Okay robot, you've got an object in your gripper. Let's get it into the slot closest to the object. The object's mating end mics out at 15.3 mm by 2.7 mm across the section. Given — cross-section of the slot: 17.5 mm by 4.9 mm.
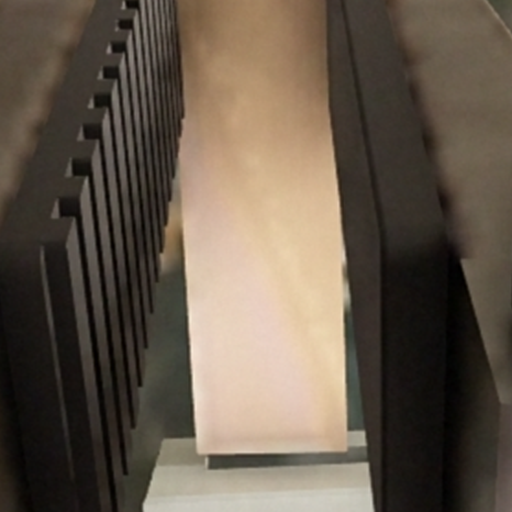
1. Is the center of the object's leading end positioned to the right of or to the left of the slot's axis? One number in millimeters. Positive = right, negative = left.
-1.8
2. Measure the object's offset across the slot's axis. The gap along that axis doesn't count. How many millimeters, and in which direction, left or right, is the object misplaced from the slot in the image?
1.8 mm, left
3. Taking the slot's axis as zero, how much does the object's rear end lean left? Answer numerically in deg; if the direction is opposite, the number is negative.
1
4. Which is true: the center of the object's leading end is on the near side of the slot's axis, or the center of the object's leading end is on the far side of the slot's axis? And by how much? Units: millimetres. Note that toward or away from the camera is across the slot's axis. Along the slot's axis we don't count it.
near side, 1.9 mm
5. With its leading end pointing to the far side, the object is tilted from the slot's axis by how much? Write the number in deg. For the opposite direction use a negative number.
3
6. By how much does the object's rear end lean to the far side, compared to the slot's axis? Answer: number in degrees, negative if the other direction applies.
-3
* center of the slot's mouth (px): (291, 457)
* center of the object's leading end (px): (273, 449)
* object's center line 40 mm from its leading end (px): (257, 57)
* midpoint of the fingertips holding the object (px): (252, 12)
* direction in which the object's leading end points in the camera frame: [0.02, 0.98, 0.17]
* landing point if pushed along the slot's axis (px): (273, 465)
